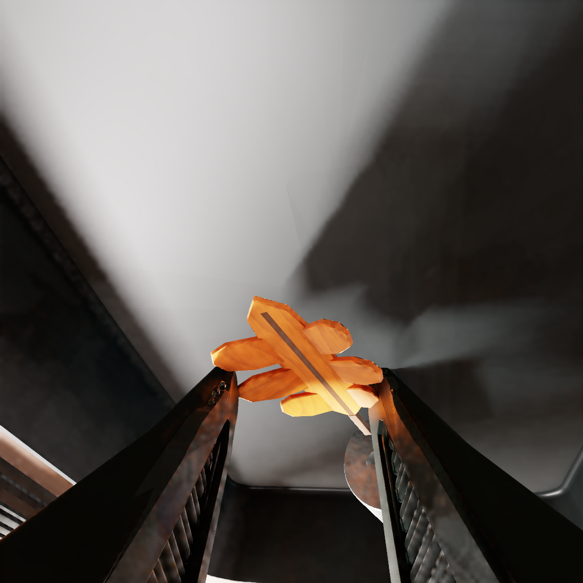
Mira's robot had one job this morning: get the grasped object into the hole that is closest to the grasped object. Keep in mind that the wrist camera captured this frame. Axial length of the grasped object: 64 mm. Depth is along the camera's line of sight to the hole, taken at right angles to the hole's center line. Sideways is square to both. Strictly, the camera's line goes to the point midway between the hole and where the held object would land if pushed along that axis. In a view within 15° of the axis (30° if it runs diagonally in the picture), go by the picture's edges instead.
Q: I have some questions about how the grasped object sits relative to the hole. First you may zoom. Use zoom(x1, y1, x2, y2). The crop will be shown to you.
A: zoom(240, 300, 430, 490)
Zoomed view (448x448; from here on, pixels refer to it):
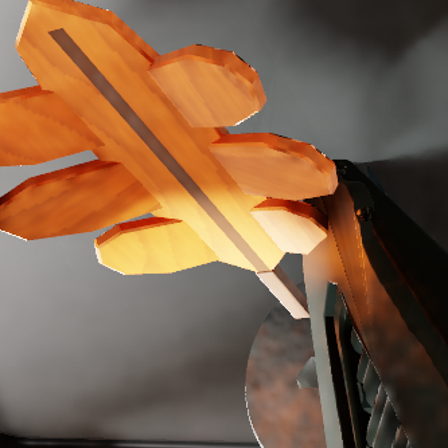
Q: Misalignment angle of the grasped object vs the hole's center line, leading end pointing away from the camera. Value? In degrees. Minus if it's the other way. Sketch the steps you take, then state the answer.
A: If it were straight, the grasped object would be seen about 36° from end-on
It's seen about 30° from end-on
Its rear end leans 36 - 30 = 6° toward the camera, so its leading end points away from the camera
So: 6
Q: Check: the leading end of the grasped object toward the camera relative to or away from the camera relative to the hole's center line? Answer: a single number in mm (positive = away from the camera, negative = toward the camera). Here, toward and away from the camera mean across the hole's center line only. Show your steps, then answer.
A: Leading end at (303, 311), hole at (351, 368)
Gap along the axis ≈ 5.0 mm
Pushed straight in, it lands at (318, 330)
Its miss has a component of 50.2 px away from the camera
Scale that way ≈ 7.21 px/mm
Offset = 50.2 / 7.21 = 7.0 mm
So: 7.0
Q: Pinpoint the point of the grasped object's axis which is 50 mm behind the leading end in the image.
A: (114, 92)
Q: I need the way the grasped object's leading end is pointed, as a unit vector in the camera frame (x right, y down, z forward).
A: [0.48, 0.64, 0.60]
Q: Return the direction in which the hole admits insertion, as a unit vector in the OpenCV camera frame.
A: [0.51, 0.69, 0.51]
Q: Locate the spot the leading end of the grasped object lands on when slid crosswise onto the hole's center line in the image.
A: (335, 349)
